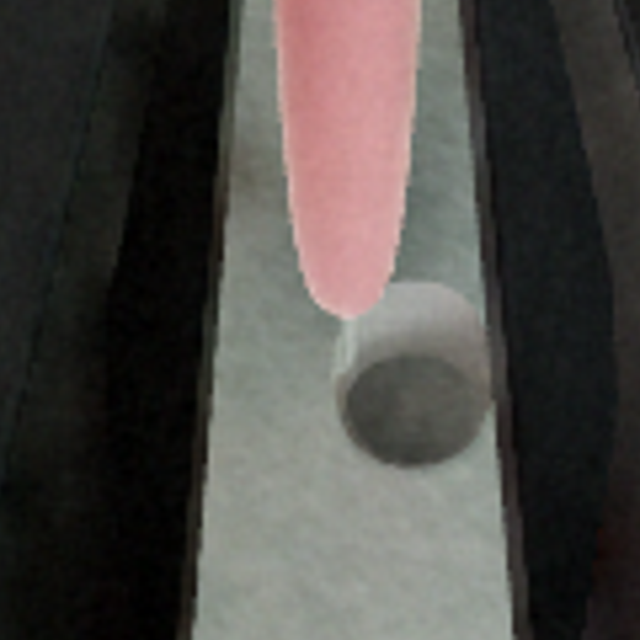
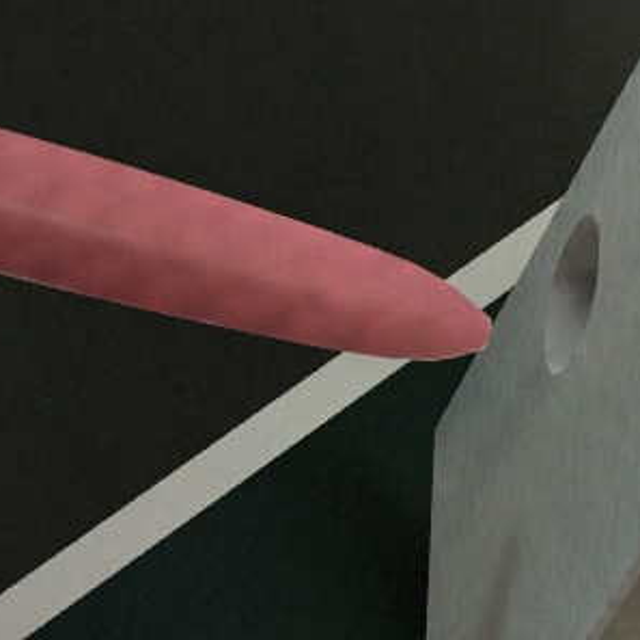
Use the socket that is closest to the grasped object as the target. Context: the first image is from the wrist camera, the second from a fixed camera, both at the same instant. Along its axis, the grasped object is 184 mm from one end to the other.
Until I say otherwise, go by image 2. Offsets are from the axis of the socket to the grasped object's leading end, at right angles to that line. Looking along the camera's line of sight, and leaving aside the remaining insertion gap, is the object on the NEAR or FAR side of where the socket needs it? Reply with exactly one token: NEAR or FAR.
NEAR
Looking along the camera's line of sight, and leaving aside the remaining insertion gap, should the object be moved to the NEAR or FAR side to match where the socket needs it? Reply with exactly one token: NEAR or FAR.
FAR
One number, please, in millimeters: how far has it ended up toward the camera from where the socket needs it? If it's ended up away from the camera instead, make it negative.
+3.2 mm
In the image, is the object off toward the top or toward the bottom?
Bottom
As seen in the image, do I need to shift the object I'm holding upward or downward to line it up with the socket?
upward
